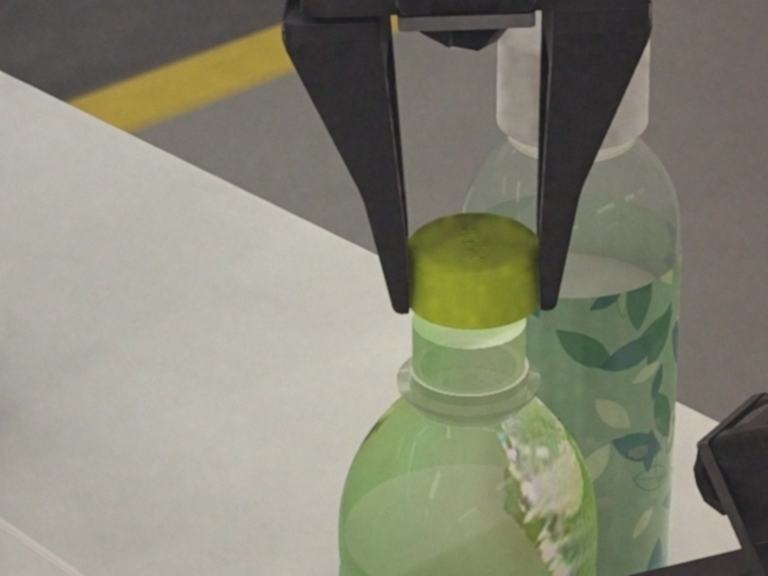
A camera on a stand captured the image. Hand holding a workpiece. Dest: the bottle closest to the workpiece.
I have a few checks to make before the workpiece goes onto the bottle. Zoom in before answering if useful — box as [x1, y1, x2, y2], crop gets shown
[340, 170, 590, 420]
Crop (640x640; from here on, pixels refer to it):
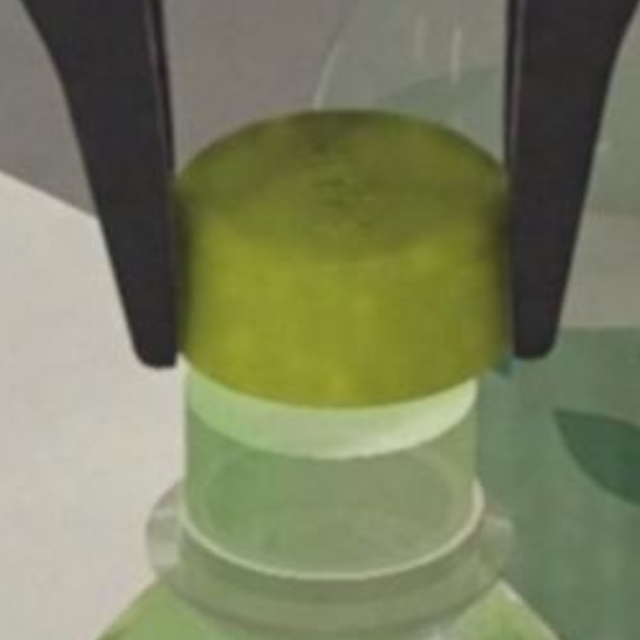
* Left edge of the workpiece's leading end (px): (169, 323)
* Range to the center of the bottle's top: 62.2 cm
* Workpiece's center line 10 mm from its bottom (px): (341, 221)
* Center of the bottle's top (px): (329, 383)
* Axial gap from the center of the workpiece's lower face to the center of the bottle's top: 7 mm
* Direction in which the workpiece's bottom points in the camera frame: [0.03, 0.87, 0.49]
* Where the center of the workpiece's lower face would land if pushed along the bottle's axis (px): (343, 393)
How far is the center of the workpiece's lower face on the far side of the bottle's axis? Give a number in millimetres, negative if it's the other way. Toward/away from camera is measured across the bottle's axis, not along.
-2
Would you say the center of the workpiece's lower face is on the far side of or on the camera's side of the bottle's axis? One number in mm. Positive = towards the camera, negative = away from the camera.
2
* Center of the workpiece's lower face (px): (342, 321)
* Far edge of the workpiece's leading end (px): (342, 237)
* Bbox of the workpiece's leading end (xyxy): [170, 237, 516, 409]
